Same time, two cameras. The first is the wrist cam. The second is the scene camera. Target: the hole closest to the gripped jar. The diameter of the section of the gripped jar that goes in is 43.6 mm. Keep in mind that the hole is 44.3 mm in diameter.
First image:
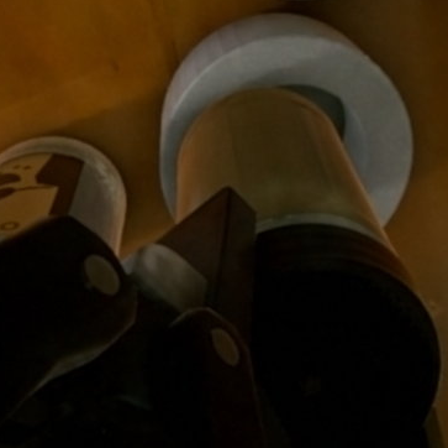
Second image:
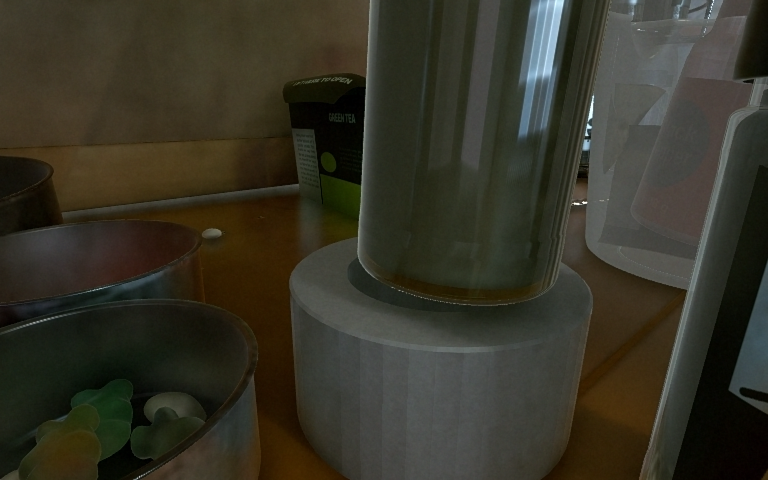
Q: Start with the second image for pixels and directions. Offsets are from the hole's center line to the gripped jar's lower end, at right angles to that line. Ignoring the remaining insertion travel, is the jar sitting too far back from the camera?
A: No.
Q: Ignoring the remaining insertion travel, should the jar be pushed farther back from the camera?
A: Yes.
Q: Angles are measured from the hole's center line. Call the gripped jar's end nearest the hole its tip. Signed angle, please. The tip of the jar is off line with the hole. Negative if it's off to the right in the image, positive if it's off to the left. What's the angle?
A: 3°
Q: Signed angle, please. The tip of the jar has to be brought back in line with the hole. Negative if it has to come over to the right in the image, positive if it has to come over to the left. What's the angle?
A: -3°
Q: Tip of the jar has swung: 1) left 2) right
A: 1
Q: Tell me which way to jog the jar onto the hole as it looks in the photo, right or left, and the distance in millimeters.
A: Left, 4.1 millimeters
